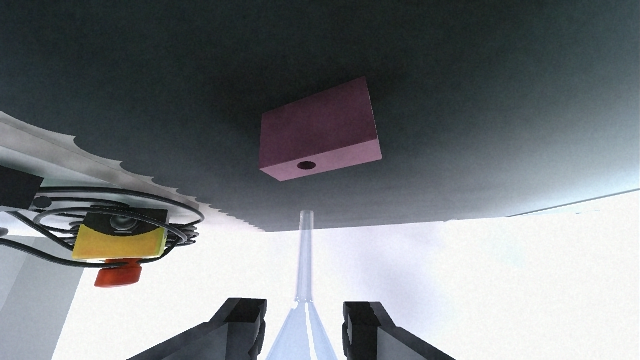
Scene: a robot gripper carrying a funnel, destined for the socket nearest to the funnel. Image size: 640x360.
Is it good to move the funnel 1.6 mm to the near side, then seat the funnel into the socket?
Not yet. That move goes the wrong way. Tilt the funnel's rear end 4° right and 10° to the far side, pivoting on its leading end. Shift the funnel 1.6 mm to the far side. Then push it straight in.
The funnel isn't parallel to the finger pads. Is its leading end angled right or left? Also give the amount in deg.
left, 2°
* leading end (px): [306, 211]
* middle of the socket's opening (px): [306, 165]
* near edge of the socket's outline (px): [306, 161]
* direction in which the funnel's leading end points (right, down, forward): [0.00, -0.85, 0.53]
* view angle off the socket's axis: 64°
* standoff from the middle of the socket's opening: 25.7 mm
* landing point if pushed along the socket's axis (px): [305, 164]
